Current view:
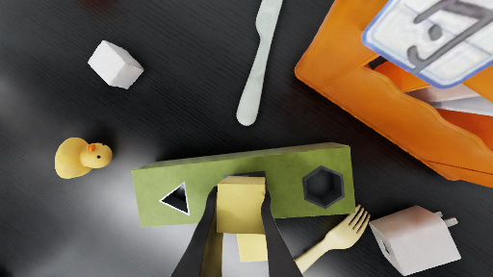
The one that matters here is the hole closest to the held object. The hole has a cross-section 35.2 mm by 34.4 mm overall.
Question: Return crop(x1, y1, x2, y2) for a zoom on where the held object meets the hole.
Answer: crop(190, 140, 290, 240)
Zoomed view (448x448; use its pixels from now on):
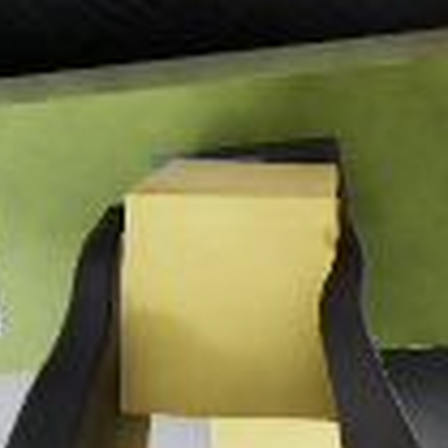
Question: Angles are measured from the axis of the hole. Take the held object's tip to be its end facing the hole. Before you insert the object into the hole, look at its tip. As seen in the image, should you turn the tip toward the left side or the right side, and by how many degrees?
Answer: The left side, 2 degrees
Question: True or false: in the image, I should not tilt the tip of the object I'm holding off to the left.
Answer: False
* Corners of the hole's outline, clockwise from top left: (161, 164), (330, 148), (351, 312), (183, 324)
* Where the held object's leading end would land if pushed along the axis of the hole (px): (256, 237)
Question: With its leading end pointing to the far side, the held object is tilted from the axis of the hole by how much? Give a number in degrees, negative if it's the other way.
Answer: 8
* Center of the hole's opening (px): (255, 238)
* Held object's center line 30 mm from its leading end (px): (234, 297)
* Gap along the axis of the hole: 4.1 mm
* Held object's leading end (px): (254, 245)
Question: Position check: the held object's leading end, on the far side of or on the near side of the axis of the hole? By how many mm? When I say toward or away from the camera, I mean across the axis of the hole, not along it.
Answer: Near side, 0.3 mm
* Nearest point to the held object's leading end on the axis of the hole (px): (253, 247)
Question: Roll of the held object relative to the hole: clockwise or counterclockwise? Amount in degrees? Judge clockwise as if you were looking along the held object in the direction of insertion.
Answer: Clockwise, 7 deg
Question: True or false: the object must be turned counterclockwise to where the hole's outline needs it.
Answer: True
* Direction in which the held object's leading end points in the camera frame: [0.10, 0.08, 0.99]
